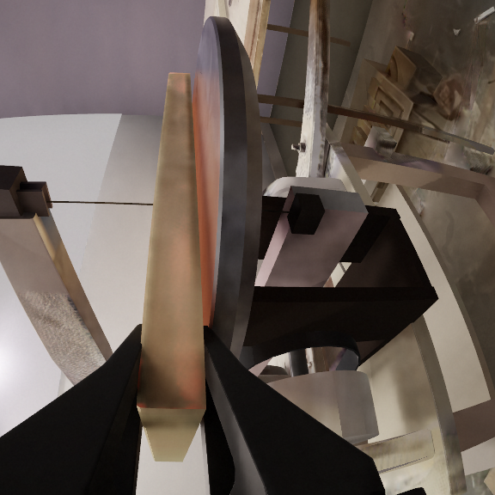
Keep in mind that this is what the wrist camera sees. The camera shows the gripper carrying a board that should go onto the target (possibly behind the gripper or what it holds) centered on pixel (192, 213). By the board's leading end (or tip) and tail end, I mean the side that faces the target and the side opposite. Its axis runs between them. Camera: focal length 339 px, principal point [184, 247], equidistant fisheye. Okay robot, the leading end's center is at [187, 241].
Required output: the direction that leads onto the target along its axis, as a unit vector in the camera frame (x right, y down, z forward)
[1.00, 0.04, 0.05]

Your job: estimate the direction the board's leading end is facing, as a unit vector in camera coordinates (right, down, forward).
[1.00, 0.03, 0.04]

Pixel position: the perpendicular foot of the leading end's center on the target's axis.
[188, 213]

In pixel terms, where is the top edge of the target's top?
[199, 45]

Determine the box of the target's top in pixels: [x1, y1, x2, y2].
[181, 15, 220, 411]

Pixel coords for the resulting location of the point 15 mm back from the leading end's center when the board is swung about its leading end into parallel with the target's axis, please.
[163, 240]

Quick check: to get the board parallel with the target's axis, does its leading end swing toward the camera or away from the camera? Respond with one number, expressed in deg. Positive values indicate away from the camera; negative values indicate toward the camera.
0

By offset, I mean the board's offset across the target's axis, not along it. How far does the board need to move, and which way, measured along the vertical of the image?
17.4 mm toward the top

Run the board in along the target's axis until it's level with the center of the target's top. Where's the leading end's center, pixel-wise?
[191, 241]
